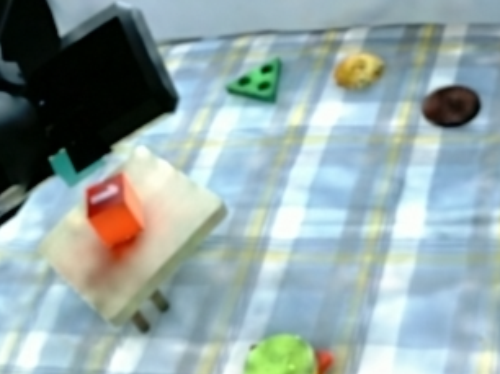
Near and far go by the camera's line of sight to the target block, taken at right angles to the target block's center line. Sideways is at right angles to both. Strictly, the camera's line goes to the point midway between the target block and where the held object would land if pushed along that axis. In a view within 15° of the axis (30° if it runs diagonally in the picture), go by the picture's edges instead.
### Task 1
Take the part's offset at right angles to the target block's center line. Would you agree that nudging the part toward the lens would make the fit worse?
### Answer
No
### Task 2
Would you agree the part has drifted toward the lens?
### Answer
No
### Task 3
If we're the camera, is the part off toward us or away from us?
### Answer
away from us
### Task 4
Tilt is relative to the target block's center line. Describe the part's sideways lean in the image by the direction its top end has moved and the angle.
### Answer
Left, 9°
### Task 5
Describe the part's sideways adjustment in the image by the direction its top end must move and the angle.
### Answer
Right, 9°
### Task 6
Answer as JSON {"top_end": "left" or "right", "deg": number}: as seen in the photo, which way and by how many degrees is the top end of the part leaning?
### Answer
{"top_end": "left", "deg": 9}
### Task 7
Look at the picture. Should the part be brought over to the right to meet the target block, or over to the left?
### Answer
left
